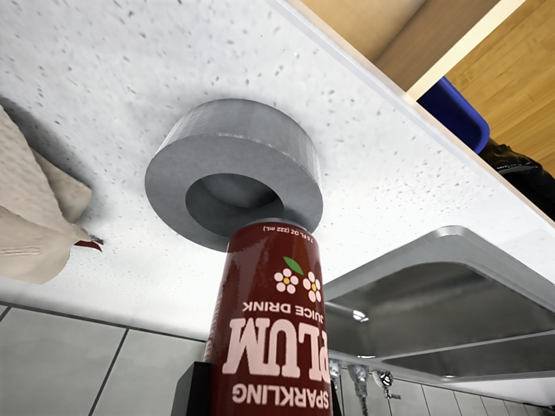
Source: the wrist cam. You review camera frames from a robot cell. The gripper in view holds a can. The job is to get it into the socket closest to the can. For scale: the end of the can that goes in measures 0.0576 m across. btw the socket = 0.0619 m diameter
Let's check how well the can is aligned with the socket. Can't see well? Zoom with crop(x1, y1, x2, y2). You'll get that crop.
crop(80, 96, 400, 416)
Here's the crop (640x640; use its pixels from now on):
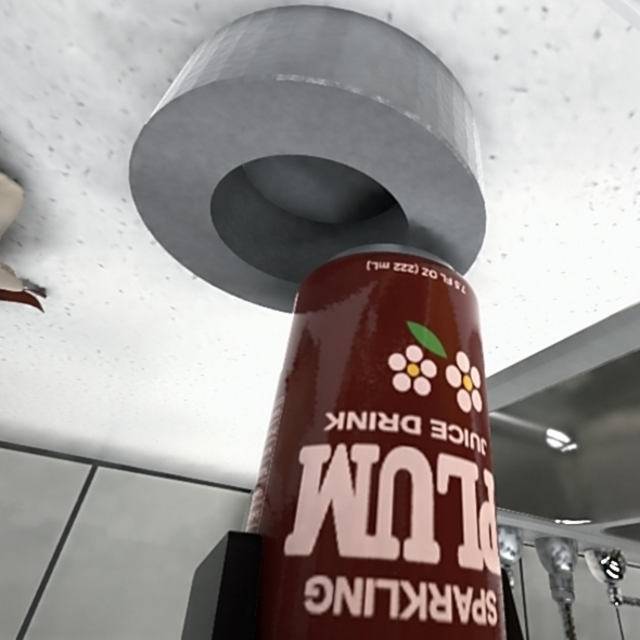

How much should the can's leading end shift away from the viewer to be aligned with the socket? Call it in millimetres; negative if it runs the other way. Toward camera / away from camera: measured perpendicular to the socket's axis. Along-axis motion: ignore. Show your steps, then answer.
Leading end at [389, 285], socket at [311, 231]
Gap along the axis ≈ 7.8 mm
Pushed straight in, it lands at [391, 266]
Its miss has a component of 23.8 px away from the viewer
Scale that way ≈ 1.9 px/mm
Offset = 23.8 / 1.9 = 12.5 mm
So: -12.5

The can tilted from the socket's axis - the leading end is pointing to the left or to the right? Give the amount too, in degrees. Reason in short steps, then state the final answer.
Leading end at [389, 285]
50 mm back along its center line: [378, 449]
If it were straight, that would be at [376, 447]
The difference has a component of 2.1 px to the right
At about 3.86 px/mm, that's 2.1 / 3.86 = 0.5 mm
Its rear end leans asin(0.5 / 50) = 1° that way, so its leading end points to the left
So: Left, 1°

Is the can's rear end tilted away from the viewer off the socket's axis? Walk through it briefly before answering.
Leading end at [389, 285]
50 mm back along its center line: [378, 449]
If it were straight, that would be at [376, 447]
The difference has a component of 1.9 px away from the viewer
At about 1.27 px/mm, that's 1.9 / 1.27 = 1.5 mm
Its rear end leans asin(1.5 / 50) = 2° that way, so its leading end points toward the viewer
So: Yes

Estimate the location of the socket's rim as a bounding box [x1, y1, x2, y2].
[210, 154, 409, 287]

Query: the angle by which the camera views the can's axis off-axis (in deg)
57°

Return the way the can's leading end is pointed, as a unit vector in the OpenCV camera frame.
[0.05, -0.76, 0.64]

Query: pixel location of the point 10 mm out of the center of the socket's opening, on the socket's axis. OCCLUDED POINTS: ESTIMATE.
[305, 256]
